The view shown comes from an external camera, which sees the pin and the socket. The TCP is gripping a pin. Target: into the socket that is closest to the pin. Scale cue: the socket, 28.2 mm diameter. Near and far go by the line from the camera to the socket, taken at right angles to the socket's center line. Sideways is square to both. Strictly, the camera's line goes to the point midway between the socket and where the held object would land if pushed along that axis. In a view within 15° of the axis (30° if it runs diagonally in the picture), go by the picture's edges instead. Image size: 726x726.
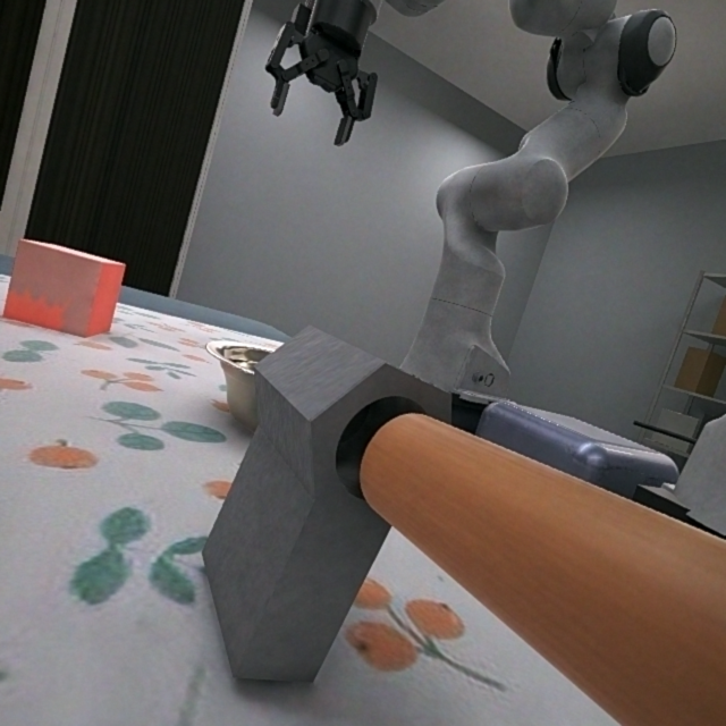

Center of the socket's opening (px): (386, 449)
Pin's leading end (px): (404, 464)
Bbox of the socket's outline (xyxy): [335, 396, 432, 501]
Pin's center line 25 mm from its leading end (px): (471, 506)
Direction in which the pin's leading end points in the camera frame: [-0.46, -0.15, 0.88]
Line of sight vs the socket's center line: 36.8 deg
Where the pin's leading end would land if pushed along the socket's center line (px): (391, 453)
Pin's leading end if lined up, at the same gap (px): (399, 460)
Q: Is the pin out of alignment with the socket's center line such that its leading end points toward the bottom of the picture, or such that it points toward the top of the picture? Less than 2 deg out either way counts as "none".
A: Down
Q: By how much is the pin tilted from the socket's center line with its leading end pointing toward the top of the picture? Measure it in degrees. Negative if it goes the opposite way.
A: -4.2
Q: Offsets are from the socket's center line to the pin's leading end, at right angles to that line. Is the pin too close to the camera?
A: No.
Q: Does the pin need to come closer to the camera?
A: Yes.
